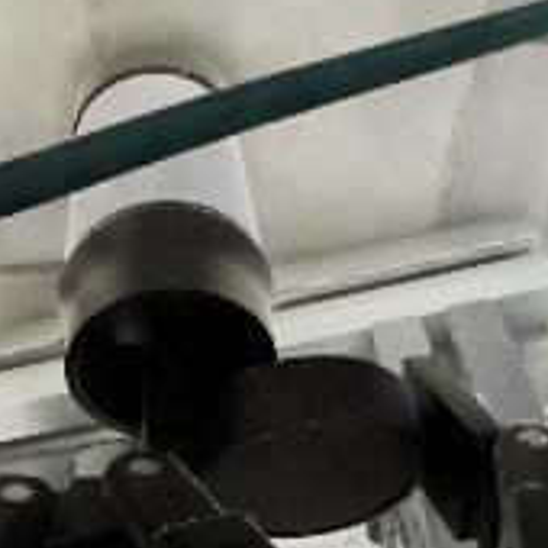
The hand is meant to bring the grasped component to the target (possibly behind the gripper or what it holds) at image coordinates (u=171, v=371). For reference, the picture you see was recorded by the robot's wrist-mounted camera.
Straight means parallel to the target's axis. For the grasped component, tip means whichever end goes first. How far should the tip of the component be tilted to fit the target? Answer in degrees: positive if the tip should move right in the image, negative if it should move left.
-1.9°
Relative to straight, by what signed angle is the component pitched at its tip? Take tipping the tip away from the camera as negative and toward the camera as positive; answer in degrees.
+7.9°
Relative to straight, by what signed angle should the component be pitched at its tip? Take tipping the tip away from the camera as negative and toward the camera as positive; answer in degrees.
-7.9°
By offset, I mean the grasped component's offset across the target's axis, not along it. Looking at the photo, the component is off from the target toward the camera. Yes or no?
No
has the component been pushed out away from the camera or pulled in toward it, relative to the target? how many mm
pushed out away from the camera, 13.5 mm
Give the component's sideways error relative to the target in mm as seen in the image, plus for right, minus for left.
+22.8 mm
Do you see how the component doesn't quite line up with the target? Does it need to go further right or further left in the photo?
It needs to go further left.
